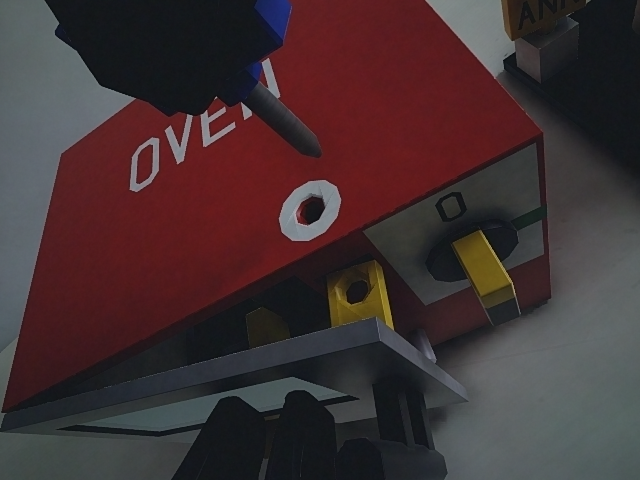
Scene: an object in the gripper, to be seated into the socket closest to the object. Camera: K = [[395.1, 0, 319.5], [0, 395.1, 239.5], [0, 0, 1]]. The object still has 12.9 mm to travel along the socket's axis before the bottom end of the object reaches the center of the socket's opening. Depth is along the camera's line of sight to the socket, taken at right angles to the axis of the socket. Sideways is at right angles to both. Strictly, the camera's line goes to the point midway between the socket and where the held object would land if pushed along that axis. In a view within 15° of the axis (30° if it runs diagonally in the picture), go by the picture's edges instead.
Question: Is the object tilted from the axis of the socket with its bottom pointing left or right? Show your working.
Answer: Bottom at x=319, y=155
30 mm back along its center line: x=232, y=75
If it were straight, that would be at x=250, y=66
The difference has a component of 18.7 px left
At about 4.89 px/mm, that's 18.7 / 4.89 = 3.8 mm
Its back end leans asin(3.8 / 30) = 7° that way, so its bottom points right
=> Right

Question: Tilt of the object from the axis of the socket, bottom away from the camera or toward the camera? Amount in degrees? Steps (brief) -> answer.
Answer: If it were straight, the object would be seen about 49° from end-on
It's seen about 54° from end-on
Its back end leans 54 - 49 = 5° away from the camera, so its bottom points toward the camera
=> Toward, 5°

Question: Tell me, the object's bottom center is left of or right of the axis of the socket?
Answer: Right

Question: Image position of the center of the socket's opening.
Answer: x=308, y=209

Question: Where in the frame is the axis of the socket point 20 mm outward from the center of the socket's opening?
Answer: x=269, y=170

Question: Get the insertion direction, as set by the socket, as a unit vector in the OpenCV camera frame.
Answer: [0.47, 0.44, 0.77]

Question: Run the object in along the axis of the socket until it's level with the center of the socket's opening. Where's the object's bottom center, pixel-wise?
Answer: x=340, y=182

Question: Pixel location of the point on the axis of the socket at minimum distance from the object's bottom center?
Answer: x=285, y=185
